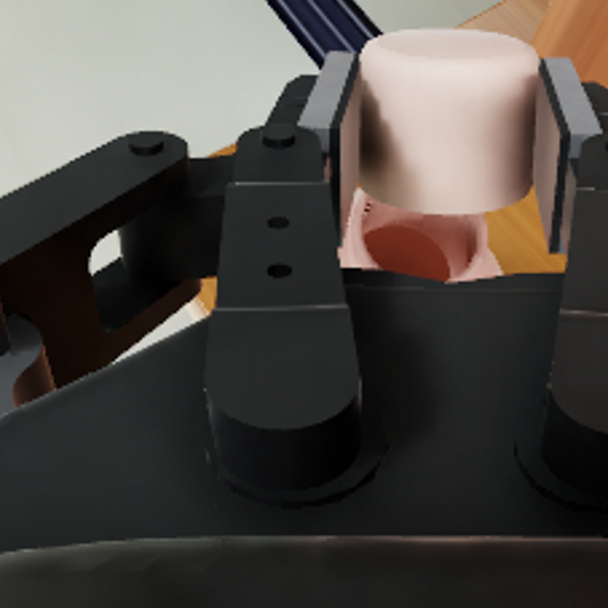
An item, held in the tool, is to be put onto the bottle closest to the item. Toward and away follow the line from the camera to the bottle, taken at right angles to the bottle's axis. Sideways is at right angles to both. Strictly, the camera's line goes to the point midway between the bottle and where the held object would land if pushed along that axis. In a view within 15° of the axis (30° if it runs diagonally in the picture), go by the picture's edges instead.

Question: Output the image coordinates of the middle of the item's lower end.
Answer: [445, 180]
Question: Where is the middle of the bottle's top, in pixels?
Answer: [421, 229]
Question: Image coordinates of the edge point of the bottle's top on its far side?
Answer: [448, 177]
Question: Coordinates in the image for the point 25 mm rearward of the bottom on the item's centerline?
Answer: [449, 56]
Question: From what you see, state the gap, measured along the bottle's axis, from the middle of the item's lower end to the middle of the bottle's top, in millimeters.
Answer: 21.2 mm
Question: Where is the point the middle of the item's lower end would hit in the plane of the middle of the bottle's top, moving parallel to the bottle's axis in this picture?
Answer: [422, 223]
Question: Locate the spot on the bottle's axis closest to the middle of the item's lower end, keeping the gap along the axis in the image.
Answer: [443, 186]
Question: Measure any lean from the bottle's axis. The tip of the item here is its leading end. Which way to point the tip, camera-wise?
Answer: Away from the camera.
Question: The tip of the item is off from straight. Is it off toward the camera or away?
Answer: toward
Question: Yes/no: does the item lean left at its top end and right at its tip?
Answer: yes
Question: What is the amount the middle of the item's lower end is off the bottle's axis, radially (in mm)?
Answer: 1.5 mm
